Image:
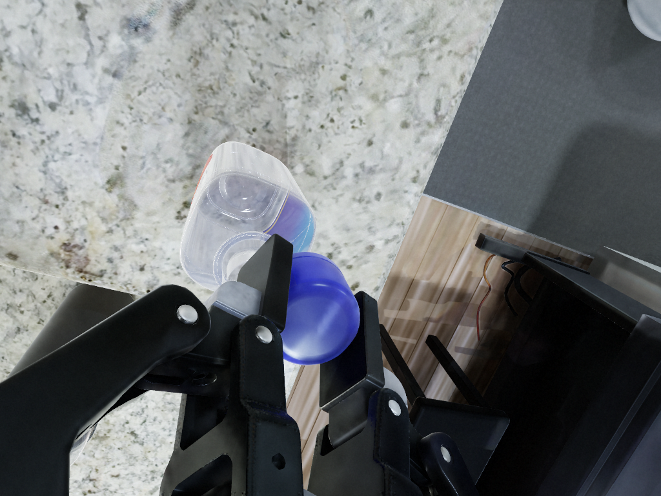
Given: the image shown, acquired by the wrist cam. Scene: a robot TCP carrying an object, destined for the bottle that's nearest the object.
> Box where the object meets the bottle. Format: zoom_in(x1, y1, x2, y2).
zoom_in(190, 170, 440, 420)
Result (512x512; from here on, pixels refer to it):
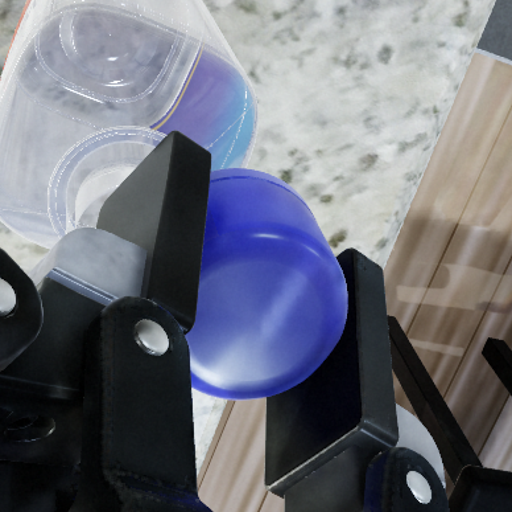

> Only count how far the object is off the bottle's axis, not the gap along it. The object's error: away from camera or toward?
Toward the camera.

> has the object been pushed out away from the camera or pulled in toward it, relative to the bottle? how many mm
pulled in toward the camera, 5.6 mm
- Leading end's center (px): (230, 251)
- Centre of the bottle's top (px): (131, 238)
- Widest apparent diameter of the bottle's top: 132 px
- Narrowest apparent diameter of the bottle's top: 117 px
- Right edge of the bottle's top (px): (195, 224)
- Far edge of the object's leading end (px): (244, 327)
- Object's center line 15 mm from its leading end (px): (245, 294)
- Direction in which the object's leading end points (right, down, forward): [-0.21, -0.35, 0.91]
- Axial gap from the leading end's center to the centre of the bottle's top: 24.8 mm
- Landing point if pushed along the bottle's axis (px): (211, 194)
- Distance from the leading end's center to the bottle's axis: 17.8 mm
